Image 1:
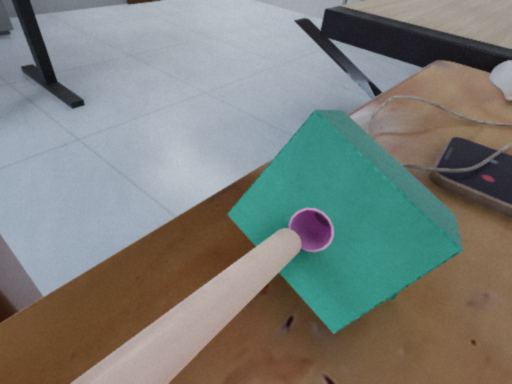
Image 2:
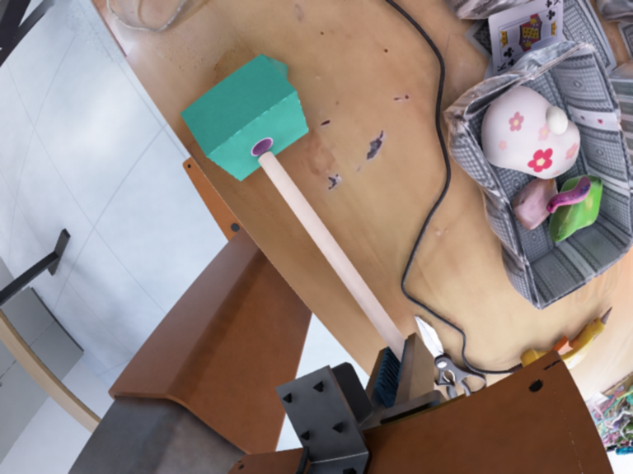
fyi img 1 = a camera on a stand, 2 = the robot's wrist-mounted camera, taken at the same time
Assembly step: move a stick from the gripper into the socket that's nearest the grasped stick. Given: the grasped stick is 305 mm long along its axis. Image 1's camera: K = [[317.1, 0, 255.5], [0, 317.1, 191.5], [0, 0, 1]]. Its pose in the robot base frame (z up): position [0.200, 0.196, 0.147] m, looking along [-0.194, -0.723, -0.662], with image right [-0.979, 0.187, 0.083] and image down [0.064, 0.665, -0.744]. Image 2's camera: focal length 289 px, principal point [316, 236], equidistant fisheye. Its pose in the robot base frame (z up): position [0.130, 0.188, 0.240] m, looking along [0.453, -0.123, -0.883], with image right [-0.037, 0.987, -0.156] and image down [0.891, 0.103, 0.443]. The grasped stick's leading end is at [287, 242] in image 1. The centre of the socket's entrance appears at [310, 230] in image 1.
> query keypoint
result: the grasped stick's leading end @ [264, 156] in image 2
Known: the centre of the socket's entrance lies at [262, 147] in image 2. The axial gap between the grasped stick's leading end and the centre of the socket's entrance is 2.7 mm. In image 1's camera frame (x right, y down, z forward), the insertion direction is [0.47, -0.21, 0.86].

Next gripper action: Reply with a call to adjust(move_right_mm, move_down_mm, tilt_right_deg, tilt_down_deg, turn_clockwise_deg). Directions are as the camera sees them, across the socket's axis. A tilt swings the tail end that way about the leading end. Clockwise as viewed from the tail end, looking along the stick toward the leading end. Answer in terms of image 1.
adjust(7.5, -5.0, 0, 1, 0)
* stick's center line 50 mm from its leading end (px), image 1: [204, 314]
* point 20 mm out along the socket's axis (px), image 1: [289, 251]
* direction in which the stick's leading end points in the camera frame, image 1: [0.47, -0.20, 0.86]
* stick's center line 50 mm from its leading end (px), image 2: [307, 216]
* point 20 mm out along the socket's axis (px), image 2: [279, 169]
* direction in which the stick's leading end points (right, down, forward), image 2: [-0.57, -0.81, 0.14]
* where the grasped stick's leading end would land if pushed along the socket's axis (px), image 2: [262, 153]
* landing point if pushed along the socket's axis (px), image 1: [290, 239]
